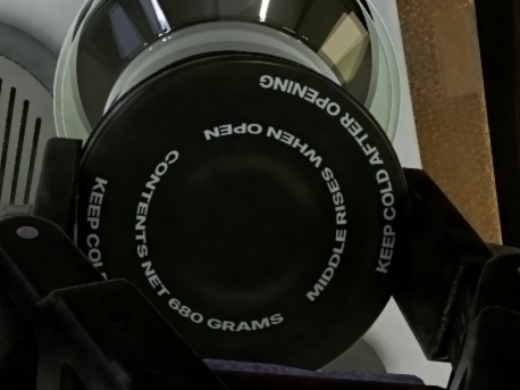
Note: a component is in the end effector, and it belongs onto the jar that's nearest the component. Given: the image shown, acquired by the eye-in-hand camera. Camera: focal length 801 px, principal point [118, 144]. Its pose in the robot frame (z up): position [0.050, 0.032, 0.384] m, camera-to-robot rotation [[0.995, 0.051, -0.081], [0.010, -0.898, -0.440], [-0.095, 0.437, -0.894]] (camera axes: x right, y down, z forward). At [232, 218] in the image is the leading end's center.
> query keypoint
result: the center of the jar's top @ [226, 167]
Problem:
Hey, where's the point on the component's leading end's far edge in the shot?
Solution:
[250, 375]
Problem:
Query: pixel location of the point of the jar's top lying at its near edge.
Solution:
[218, 40]
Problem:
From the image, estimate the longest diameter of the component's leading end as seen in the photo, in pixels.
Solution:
333 px
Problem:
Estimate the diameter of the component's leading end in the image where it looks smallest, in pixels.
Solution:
321 px
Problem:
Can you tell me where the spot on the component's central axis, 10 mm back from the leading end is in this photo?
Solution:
[242, 230]
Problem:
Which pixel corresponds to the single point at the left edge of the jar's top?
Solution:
[94, 174]
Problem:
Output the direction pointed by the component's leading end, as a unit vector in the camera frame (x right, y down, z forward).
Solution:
[-0.04, -0.13, 0.99]
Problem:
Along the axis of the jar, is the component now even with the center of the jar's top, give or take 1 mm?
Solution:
No
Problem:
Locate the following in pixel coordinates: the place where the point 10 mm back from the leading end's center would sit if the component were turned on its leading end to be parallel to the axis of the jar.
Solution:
[234, 245]
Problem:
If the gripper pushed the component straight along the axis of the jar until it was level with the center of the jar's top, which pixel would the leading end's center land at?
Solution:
[229, 169]
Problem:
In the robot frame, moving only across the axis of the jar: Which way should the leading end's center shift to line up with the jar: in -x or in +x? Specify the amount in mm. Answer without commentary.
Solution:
-x, 0.7 mm
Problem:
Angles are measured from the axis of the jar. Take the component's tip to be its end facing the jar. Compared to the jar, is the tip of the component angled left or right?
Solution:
Left.
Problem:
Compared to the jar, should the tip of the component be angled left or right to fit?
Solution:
Right.
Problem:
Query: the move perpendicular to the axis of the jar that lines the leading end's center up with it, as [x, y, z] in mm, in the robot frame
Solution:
[-0.7, 0.3, 0.0]
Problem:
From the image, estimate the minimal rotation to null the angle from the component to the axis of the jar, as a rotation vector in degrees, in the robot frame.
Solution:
[19, -7, 0]
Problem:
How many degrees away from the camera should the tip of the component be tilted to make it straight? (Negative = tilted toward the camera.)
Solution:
-18°
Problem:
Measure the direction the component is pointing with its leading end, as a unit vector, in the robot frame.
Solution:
[-0.12, -0.32, -0.94]
